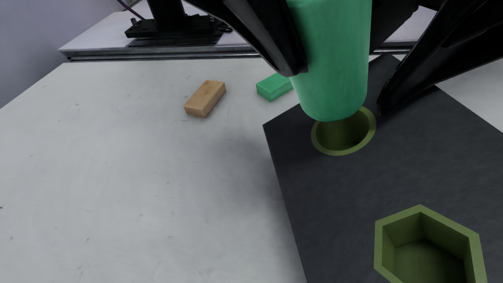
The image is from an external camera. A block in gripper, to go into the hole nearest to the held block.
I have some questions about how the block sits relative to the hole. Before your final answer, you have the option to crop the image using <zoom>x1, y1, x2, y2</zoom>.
<zoom>190, 0, 430, 240</zoom>
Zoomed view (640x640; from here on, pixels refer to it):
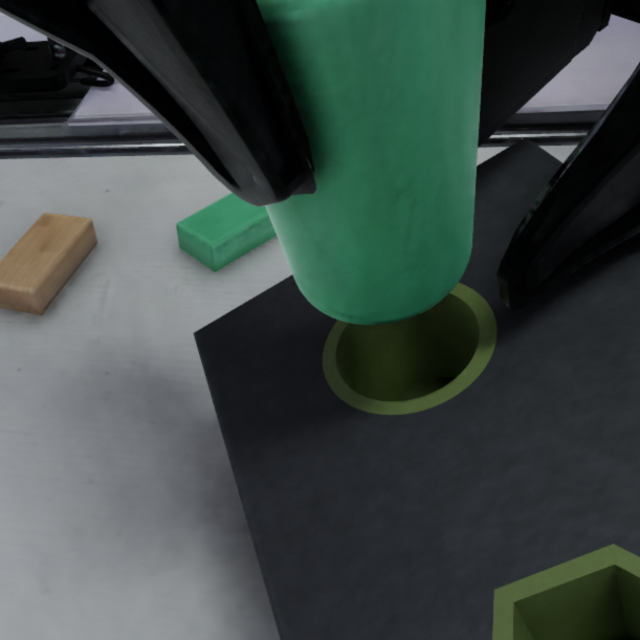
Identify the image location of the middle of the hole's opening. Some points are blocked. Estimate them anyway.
(403, 342)
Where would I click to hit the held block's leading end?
(377, 253)
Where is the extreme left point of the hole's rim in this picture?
(336, 370)
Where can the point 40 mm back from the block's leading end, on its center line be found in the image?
(346, 74)
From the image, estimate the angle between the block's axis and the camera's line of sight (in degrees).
34°
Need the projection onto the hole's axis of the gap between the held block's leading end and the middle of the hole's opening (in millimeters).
33.7 mm
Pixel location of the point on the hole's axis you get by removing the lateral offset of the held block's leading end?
(351, 236)
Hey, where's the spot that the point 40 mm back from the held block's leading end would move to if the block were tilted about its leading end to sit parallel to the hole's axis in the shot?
(285, 54)
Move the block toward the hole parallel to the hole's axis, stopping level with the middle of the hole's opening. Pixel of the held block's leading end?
(427, 360)
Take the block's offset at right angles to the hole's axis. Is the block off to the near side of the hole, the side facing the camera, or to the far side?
near
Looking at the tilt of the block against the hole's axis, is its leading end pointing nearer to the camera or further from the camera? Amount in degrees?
Further, 16°
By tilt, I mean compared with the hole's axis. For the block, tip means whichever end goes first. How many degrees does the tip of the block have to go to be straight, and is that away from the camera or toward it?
16°, toward the camera
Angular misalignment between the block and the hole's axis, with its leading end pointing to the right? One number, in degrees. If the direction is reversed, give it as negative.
-8
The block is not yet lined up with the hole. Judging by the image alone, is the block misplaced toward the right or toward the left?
Toward the right
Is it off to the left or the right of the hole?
right
